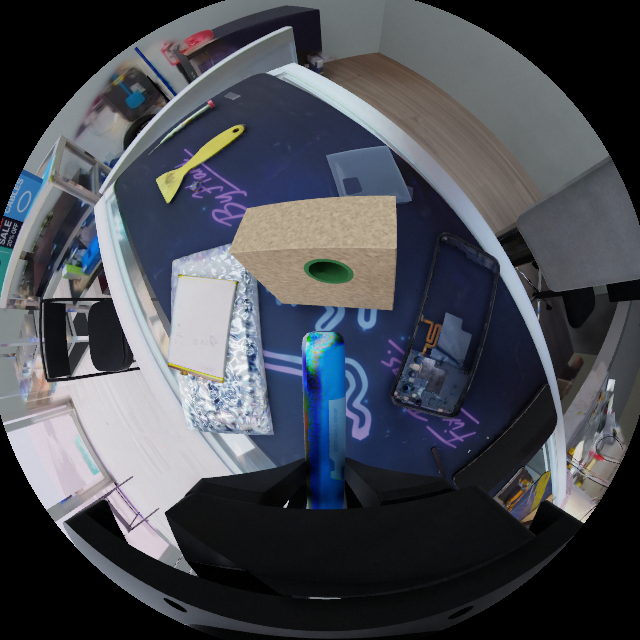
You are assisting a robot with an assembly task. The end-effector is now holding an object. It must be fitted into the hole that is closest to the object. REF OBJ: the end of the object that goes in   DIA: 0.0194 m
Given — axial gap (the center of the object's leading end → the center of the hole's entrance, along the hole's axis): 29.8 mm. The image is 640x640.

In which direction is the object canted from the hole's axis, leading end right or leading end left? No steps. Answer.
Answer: left
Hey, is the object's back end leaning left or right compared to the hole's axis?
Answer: right
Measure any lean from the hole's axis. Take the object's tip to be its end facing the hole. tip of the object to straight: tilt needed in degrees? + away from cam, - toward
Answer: +11°
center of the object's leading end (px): (323, 331)
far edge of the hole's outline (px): (327, 281)
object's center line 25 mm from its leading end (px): (324, 385)
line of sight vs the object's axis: 87°
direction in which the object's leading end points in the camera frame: [-0.01, -1.00, 0.09]
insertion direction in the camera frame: [0.16, -0.95, 0.28]
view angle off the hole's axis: 62°
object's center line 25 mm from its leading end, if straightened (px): (314, 386)
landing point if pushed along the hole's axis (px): (332, 272)
